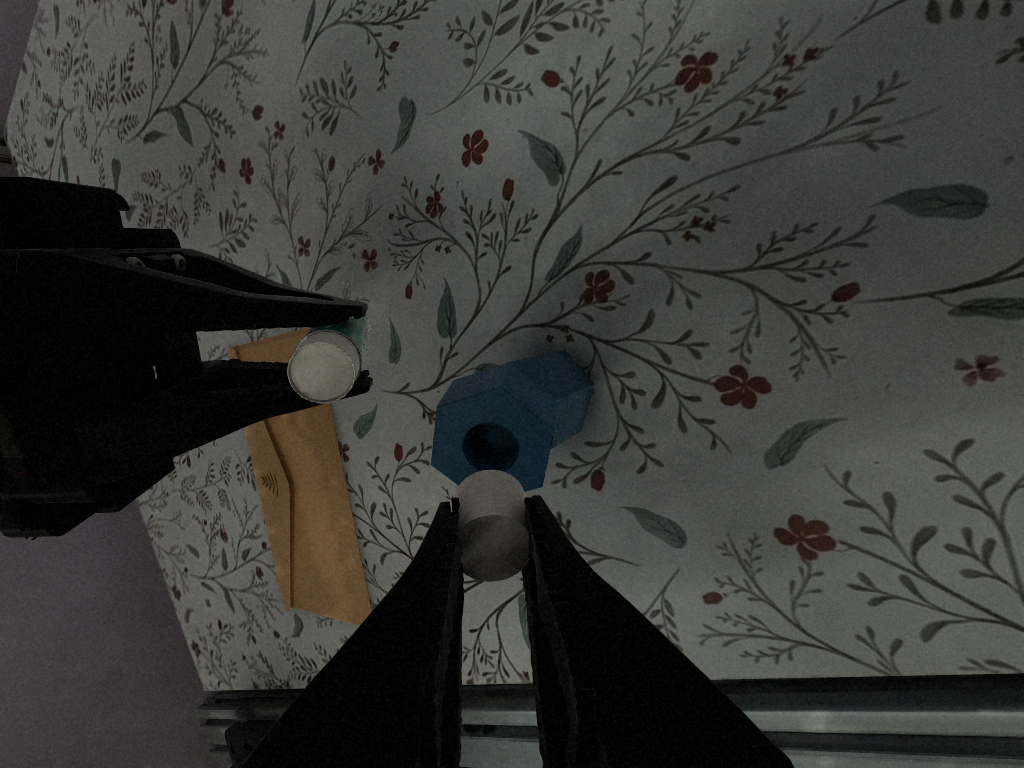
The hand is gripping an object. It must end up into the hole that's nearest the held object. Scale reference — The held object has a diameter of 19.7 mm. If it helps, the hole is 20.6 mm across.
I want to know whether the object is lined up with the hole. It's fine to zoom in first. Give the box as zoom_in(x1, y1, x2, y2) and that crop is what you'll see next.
zoom_in(350, 350, 590, 590)
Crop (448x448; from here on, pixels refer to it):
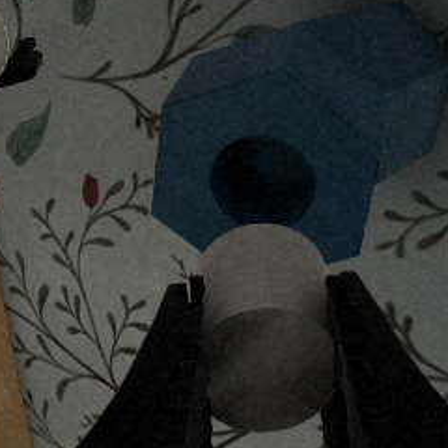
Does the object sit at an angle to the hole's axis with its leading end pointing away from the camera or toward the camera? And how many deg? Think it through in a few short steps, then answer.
Leading end at (261, 280)
20 mm back along its center line: (265, 370)
If it were straight, that would be at (236, 372)
The difference has a component of 8.4 px toward the camera
At about 6.14 px/mm, that's 8.4 / 6.14 = 1.4 mm
Its back end leans asin(1.4 / 20) = 4° that way, so its leading end points away from the camera
Answer: 4° away
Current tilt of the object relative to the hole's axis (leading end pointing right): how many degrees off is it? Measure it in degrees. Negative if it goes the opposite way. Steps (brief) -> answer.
Leading end at (261, 280)
20 mm back along its center line: (265, 370)
If it were straight, that would be at (236, 372)
The difference has a component of 26.8 px right
At about 7.79 px/mm, that's 26.8 / 7.79 = 3.4 mm
Its back end leans asin(3.4 / 20) = 10° that way, so its leading end points left
Answer: -10
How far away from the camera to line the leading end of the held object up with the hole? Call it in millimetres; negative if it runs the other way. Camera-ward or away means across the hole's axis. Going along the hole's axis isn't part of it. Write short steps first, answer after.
Leading end at (261, 280), hole at (262, 183)
Gap along the axis ≈ 38.2 mm
Pushed straight in, it lands at (292, 160)
Its miss has a component of 30.8 px toward the camera
Scale that way ≈ 4.57 px/mm
Offset = 30.8 / 4.57 = 6.7 mm
Answer: +6.7
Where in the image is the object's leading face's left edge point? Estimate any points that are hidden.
(196, 268)
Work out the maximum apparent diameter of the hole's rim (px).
107
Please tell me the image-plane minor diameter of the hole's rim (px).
92
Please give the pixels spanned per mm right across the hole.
5.2
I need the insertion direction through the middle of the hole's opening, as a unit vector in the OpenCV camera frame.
[0.11, -0.37, 0.92]
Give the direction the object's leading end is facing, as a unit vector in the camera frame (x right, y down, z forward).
[-0.07, -0.35, 0.94]
